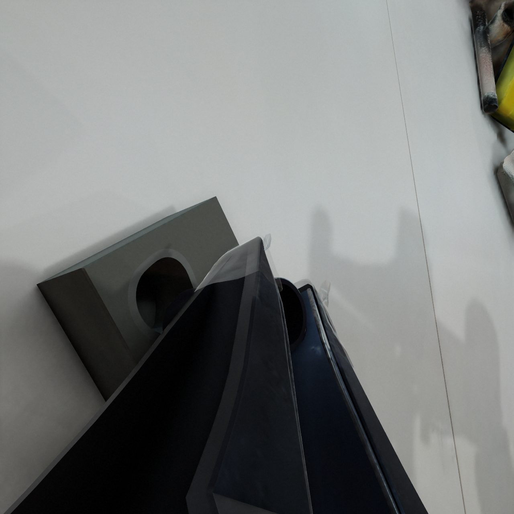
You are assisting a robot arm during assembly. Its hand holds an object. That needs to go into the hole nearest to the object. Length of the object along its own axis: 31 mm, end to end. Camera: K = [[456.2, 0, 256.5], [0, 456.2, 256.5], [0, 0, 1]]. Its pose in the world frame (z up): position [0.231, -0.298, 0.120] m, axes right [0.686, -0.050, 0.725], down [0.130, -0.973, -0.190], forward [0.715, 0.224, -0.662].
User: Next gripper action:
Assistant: Shift the object 8 mm toward the top of the picture. Then guide it straight in.
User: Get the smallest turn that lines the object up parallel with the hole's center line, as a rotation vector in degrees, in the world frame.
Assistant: [0, 0, 0]
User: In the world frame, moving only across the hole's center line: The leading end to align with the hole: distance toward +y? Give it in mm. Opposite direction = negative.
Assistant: 8
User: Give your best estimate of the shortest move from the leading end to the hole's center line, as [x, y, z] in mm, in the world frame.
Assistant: [-0.6, 7.9, 0.0]
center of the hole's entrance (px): (168, 295)
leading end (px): (187, 323)
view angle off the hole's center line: 37°
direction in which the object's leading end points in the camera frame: [-0.73, 0.18, 0.66]
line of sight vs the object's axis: 39°
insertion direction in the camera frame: [-0.73, 0.19, 0.66]
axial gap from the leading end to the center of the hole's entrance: 7 mm
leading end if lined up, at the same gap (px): (185, 291)
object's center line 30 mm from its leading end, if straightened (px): (282, 309)
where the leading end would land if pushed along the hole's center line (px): (170, 326)
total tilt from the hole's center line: 0°
